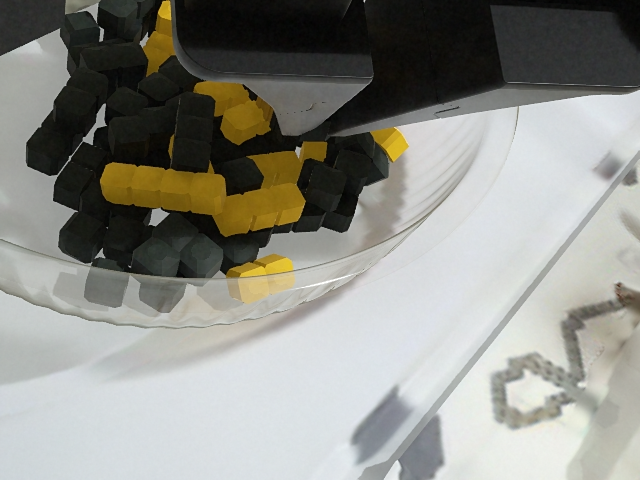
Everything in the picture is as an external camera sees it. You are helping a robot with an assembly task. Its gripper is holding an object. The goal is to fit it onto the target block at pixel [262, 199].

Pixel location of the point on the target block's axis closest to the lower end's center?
[282, 134]
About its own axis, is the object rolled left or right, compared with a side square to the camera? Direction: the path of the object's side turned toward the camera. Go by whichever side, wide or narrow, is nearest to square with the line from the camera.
Right
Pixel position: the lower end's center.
[308, 127]
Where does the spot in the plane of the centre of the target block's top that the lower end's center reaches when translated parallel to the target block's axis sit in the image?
[287, 191]
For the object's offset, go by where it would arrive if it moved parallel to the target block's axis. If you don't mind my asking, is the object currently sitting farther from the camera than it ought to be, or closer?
farther
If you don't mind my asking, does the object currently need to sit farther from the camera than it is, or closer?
closer
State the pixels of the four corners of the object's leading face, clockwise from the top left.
[287, 113], [323, 113], [330, 141], [293, 141]
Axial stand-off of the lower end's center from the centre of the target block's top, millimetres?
22.1 mm
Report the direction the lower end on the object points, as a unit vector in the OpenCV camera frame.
[-0.21, 0.60, 0.77]
